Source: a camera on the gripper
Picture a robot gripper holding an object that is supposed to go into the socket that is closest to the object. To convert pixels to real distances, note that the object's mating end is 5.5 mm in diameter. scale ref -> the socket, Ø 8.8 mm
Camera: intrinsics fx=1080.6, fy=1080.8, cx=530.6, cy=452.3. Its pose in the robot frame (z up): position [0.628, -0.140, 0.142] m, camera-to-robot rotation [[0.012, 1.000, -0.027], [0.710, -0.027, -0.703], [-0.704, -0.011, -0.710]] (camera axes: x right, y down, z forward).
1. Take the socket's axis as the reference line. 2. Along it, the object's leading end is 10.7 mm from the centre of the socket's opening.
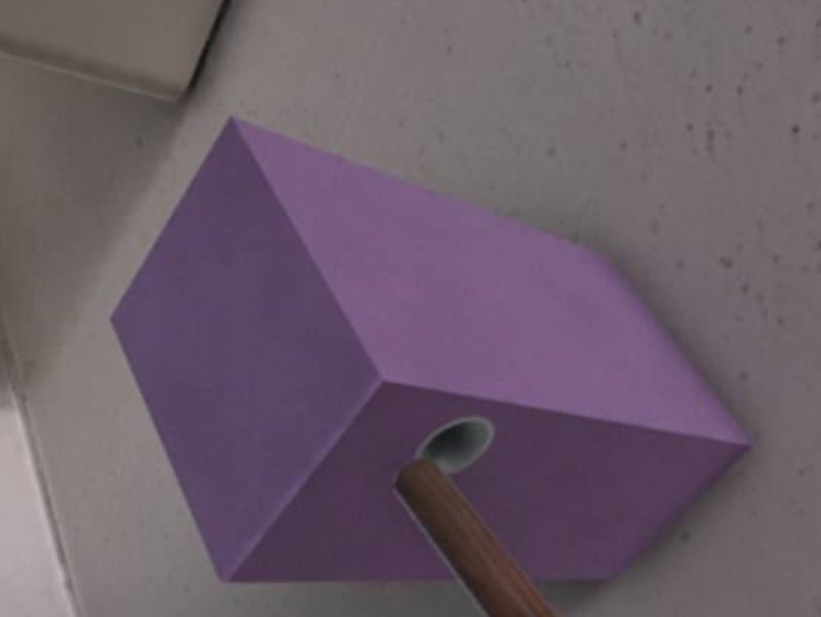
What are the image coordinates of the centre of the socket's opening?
x=454, y=447
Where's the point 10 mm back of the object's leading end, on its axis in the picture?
x=471, y=550
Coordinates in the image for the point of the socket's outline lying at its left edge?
x=420, y=466
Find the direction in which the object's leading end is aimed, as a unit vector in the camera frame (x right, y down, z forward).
[-0.60, -0.74, 0.32]
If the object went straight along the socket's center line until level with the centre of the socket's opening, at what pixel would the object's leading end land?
x=364, y=389
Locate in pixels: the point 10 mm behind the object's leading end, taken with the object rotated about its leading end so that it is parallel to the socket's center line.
x=456, y=552
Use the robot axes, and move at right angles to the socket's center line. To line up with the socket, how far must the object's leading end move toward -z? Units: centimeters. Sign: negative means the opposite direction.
+1.72
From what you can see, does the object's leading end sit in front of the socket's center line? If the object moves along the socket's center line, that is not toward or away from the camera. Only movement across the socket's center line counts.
Yes
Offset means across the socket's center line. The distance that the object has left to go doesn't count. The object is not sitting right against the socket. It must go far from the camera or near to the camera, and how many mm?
Far from the camera, by 18.3 mm.
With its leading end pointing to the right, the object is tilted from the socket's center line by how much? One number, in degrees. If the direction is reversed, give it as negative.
-7.0
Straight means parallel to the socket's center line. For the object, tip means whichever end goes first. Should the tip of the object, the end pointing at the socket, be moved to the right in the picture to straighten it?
Yes
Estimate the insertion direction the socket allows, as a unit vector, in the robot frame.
[-0.76, -0.65, 0.00]
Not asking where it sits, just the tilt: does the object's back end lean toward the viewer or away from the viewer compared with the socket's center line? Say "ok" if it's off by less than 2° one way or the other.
Away
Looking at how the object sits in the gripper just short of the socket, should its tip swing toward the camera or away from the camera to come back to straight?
Its tip should swing 9.4° away from the camera.
